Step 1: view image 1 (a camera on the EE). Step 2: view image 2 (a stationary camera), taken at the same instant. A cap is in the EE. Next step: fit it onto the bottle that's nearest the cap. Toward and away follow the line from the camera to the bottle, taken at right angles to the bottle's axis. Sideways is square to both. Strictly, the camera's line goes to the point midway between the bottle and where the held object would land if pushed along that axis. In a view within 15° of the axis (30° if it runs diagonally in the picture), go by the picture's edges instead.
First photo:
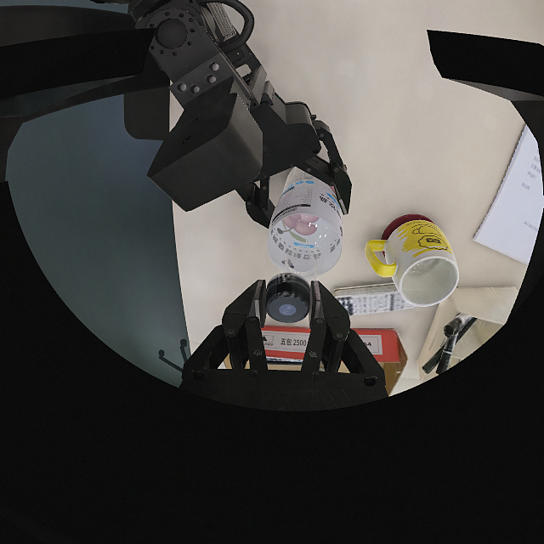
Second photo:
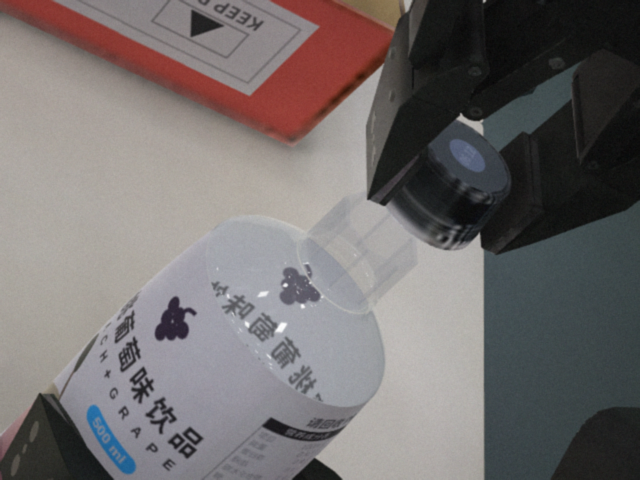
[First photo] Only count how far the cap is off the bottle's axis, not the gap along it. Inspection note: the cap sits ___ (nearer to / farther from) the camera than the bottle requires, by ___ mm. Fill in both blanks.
Farther from, 5.9 mm
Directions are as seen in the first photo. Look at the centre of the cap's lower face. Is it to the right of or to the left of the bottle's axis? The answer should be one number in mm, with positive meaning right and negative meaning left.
-6.7
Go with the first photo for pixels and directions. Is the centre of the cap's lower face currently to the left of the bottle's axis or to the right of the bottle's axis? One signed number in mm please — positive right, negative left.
-6.7
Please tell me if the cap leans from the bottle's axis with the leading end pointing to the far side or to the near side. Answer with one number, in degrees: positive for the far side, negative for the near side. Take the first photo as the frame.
-2
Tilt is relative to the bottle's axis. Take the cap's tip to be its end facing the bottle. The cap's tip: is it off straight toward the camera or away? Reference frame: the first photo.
Toward, by 2°.
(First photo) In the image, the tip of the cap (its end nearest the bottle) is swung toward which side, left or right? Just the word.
left
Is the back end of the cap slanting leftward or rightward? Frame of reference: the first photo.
It slants rightward.
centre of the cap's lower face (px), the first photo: (288, 289)
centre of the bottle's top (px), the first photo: (299, 275)
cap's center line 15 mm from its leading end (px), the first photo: (287, 304)
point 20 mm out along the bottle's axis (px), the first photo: (297, 294)
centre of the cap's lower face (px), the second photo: (423, 205)
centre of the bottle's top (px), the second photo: (382, 229)
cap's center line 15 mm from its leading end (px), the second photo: (456, 168)
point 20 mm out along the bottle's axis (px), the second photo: (430, 184)
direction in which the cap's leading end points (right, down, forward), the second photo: [-0.55, 0.64, 0.53]
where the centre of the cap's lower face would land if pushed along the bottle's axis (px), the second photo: (401, 226)
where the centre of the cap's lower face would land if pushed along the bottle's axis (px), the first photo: (289, 280)
